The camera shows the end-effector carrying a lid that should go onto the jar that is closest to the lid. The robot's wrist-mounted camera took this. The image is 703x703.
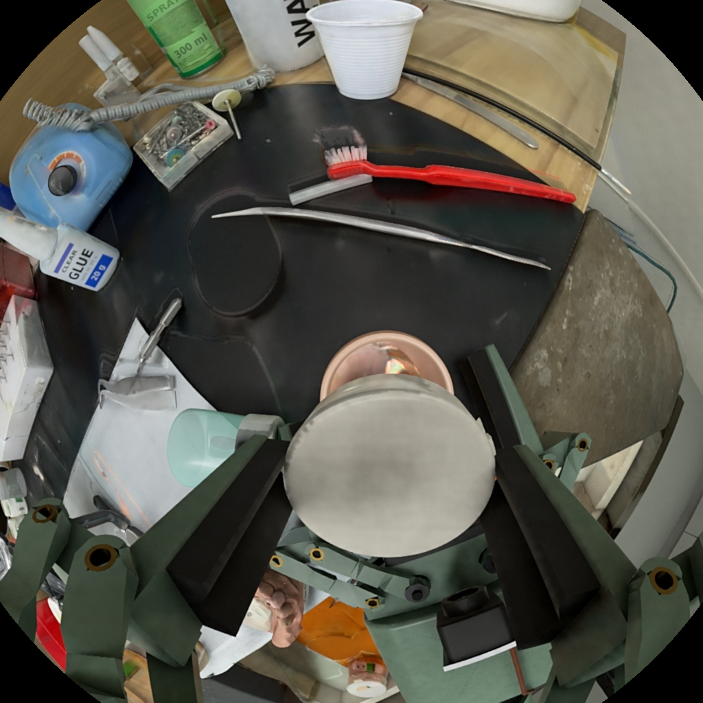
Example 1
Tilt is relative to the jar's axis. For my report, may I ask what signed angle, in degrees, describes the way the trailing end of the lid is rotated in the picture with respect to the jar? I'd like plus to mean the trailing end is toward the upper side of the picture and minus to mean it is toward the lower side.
-19°
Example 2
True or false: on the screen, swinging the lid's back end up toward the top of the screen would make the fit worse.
False
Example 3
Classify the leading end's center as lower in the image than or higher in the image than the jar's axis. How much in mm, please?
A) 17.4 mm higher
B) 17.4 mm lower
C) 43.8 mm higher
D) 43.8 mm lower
B
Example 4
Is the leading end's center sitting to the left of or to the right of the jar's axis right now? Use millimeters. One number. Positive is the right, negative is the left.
0.6
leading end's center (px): (389, 458)
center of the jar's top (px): (387, 400)
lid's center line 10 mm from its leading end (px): (389, 476)
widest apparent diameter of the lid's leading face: 176 px
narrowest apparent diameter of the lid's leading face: 147 px
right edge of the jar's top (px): (455, 399)
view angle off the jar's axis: 4°
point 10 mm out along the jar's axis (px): (387, 402)
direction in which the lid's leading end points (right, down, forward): [0.11, -0.22, 0.97]
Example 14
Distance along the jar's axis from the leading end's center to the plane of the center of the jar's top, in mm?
Hard to tell when looking along the axis: roughly 8 to 20 mm. A look from the side would help.
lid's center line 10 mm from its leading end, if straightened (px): (390, 466)
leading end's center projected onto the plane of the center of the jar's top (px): (388, 447)
